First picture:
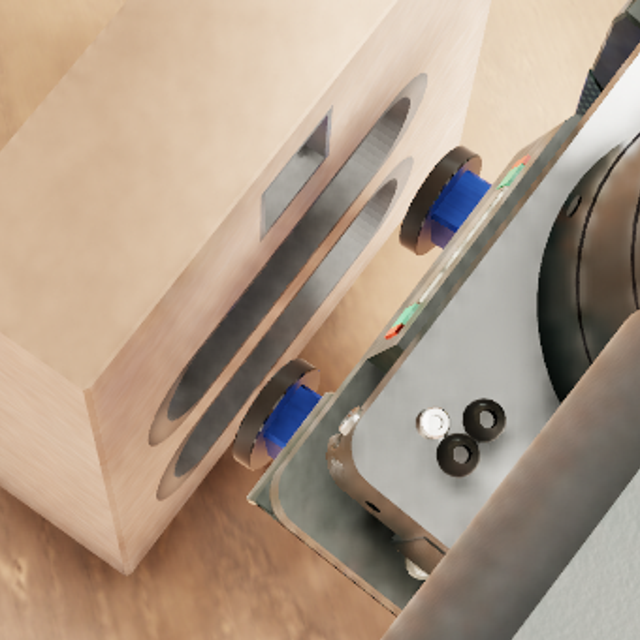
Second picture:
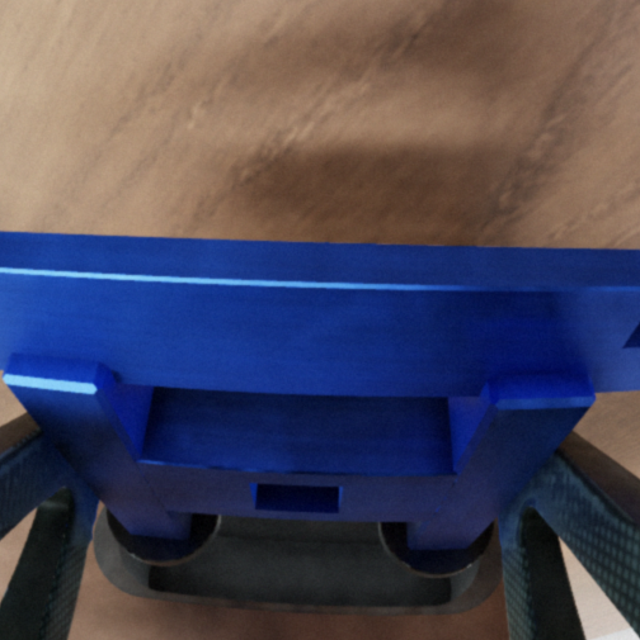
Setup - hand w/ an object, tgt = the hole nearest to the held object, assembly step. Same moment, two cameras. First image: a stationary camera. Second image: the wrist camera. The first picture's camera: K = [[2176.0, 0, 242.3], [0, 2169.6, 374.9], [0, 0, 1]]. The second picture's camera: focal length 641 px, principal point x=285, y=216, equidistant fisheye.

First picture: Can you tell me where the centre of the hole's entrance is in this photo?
x=291, y=257

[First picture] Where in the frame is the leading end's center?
x=351, y=300

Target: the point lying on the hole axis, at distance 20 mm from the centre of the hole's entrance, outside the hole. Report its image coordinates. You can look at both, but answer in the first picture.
x=380, y=316

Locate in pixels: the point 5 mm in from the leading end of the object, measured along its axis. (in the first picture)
x=373, y=314

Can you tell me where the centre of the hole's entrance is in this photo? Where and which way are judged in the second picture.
x=298, y=548

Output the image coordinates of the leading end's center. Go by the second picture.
x=299, y=523

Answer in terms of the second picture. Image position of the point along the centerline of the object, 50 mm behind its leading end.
x=297, y=414

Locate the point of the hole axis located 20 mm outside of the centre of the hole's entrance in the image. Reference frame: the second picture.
x=297, y=514

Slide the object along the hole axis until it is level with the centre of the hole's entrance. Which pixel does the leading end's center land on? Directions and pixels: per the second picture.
x=299, y=545

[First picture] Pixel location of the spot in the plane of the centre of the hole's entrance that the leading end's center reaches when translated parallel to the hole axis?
x=290, y=259

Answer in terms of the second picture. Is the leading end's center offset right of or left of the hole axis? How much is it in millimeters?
Right, 0.3 mm

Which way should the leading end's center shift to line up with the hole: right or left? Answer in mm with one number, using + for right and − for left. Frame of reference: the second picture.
-0.3

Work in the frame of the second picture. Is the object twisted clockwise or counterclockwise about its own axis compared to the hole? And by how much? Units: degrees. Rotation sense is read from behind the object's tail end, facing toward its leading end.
Counterclockwise, 0.6°

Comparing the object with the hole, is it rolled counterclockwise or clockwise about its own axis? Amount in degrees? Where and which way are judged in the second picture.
Counterclockwise, 0.6°

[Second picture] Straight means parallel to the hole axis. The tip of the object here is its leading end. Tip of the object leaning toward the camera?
No

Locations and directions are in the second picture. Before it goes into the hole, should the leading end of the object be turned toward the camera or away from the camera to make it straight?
toward

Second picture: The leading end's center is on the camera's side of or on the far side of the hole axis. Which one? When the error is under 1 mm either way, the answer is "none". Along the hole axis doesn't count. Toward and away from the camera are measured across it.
none

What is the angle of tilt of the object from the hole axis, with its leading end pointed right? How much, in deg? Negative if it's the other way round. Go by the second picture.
0.0

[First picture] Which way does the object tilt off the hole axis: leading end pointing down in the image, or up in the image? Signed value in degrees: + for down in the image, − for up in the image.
1.3
